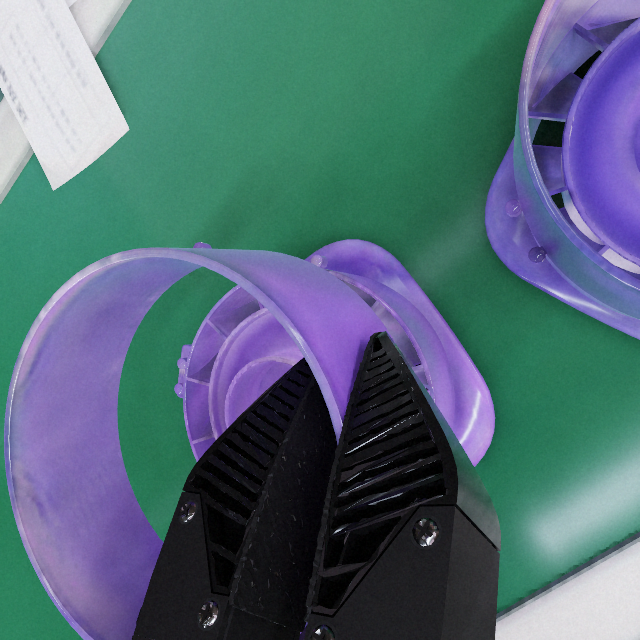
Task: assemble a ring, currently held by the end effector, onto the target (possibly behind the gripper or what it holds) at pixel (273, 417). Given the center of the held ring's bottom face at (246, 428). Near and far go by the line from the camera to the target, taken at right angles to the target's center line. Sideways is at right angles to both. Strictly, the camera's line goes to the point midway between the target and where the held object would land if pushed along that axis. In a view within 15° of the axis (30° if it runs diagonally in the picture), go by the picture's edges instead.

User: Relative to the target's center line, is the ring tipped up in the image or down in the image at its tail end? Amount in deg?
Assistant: 0.2 degrees up
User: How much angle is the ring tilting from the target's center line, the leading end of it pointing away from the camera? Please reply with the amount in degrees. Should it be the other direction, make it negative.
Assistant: 1.1
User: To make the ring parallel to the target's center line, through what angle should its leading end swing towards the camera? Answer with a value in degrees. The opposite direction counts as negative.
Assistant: 1.1
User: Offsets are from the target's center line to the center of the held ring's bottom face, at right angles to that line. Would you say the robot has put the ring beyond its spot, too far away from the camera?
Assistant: No
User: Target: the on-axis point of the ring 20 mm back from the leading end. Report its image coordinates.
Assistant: (212, 441)
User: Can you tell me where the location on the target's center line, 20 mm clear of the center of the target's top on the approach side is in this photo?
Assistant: (247, 427)
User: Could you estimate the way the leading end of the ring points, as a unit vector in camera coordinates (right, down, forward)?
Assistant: [0.41, -0.02, 0.91]
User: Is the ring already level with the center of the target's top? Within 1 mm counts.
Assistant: no
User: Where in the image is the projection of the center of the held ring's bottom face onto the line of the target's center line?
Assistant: (234, 433)
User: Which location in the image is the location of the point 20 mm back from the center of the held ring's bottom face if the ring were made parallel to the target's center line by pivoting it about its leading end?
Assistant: (211, 442)
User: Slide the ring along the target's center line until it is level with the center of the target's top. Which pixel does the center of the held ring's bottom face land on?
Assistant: (285, 412)
